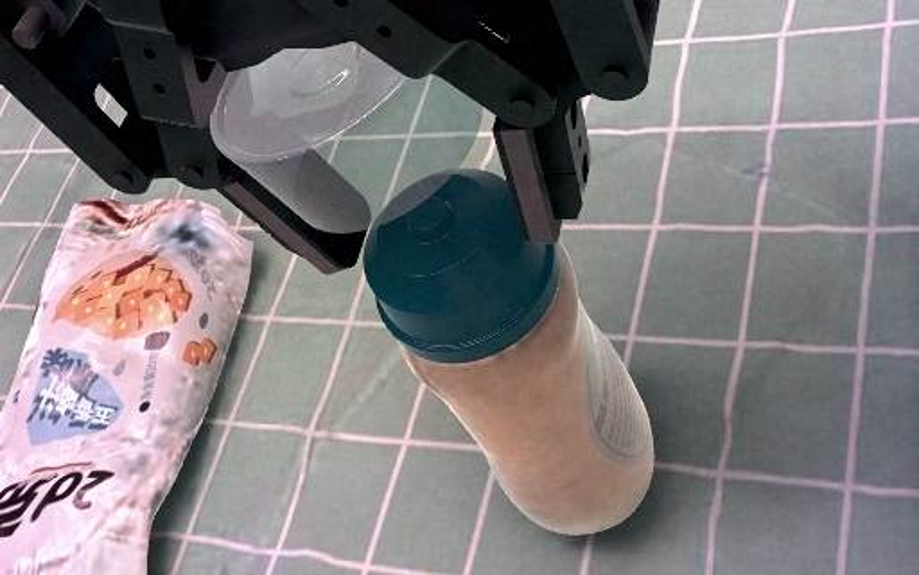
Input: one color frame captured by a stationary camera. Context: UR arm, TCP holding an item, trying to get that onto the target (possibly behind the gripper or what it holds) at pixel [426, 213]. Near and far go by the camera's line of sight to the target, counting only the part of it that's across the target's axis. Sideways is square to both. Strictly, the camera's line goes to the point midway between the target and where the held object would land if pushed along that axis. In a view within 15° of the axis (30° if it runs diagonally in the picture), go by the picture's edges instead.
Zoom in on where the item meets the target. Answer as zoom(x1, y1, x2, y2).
zoom(230, 0, 570, 340)
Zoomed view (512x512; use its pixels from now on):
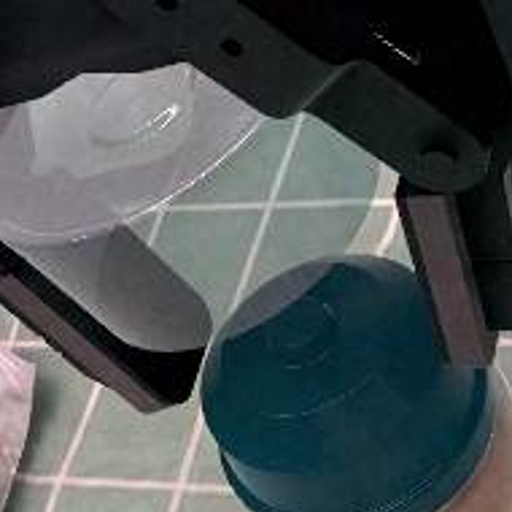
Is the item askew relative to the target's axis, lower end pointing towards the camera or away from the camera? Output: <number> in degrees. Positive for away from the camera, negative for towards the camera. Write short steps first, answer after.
Lower end at (233, 220)
20 mm back along its center line: (159, 123)
If it were straight, that would be at (174, 128)
The difference has a component of 13.6 px away from the camera
At about 4.71 px/mm, that's 13.6 / 4.71 = 2.9 mm
Its top leans asin(2.9 / 20) = 8° that way, so its lower end points towards the camera
Answer: -8
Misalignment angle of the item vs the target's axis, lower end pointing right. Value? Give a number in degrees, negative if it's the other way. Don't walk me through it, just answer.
+4
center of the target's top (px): (296, 321)
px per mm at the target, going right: 6.4
